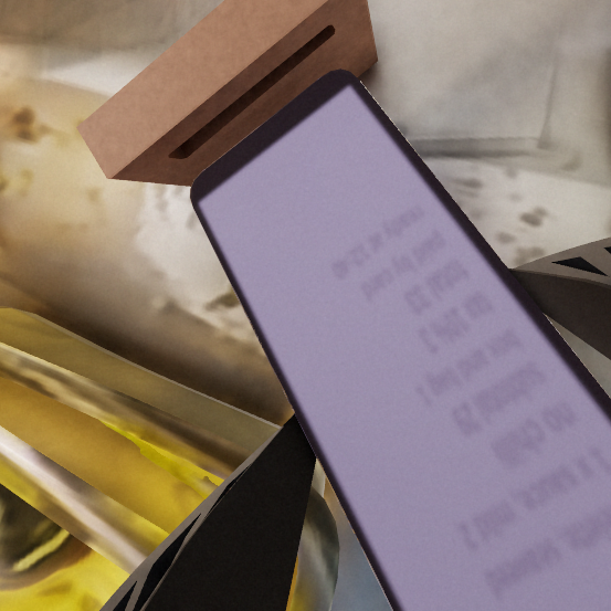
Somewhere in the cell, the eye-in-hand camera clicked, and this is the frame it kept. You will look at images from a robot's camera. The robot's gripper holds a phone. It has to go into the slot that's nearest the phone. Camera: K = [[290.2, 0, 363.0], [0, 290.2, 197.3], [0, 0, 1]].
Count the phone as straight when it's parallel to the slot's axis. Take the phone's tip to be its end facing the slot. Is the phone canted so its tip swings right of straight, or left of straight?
Right
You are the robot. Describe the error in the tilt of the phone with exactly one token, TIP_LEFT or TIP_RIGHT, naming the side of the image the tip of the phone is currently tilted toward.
TIP_RIGHT
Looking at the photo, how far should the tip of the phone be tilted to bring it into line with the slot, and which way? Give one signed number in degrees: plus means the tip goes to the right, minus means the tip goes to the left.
-2°
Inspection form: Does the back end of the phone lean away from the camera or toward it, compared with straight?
The back end leans 9° toward the camera.
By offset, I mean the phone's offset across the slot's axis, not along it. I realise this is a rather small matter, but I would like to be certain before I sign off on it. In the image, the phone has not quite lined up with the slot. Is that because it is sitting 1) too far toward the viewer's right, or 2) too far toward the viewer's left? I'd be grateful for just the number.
2
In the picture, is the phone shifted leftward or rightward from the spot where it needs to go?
It's shifted leftward.
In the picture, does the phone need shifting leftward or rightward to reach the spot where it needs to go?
It needs shifting rightward.
